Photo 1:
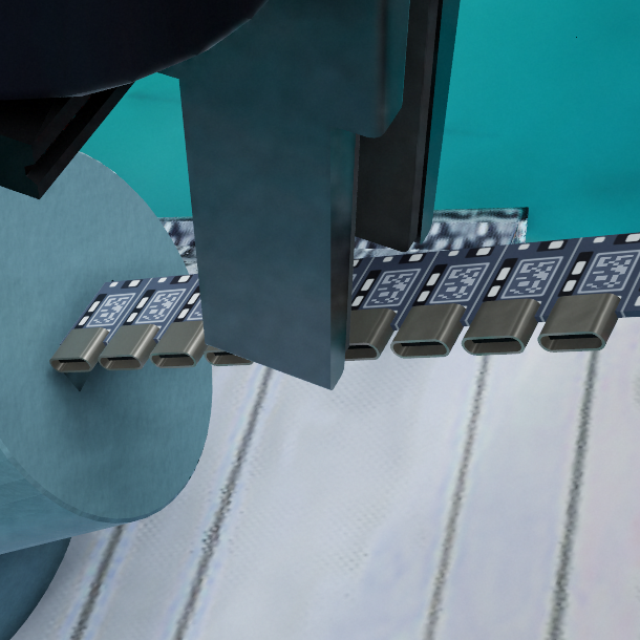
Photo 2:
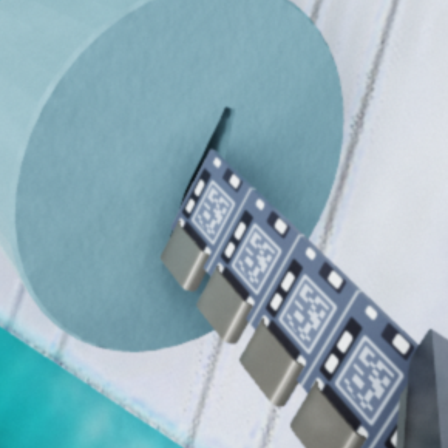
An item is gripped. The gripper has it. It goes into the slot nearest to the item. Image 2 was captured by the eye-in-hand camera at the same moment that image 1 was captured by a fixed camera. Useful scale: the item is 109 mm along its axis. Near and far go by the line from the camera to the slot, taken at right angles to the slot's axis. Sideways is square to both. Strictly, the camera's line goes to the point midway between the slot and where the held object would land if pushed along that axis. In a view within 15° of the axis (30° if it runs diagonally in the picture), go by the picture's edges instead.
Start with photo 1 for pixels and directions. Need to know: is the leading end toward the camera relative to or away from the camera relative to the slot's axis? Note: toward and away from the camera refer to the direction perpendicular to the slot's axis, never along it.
toward
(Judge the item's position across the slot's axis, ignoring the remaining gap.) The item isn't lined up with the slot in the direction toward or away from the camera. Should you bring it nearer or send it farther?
Farther
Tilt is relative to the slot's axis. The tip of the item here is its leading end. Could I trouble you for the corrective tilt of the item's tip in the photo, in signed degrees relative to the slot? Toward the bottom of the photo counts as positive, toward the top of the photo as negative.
+10°
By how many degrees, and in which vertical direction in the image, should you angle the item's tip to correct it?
10° down
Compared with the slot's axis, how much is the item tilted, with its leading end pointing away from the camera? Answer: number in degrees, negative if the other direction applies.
7
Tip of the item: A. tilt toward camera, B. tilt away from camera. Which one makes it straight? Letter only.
A
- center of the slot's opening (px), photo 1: (92, 329)
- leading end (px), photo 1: (76, 324)
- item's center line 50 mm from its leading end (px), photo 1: (324, 304)
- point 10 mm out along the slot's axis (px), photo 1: (137, 313)
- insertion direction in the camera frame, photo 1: [-0.75, 0.23, 0.62]
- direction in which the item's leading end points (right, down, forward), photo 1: [-0.73, 0.03, 0.69]
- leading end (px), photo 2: (186, 200)
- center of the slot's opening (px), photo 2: (208, 174)
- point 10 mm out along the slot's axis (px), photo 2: (243, 198)
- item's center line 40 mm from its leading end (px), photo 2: (367, 397)
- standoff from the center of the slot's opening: 1.9 mm
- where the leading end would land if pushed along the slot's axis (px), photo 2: (179, 195)
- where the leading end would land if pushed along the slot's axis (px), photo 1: (68, 327)
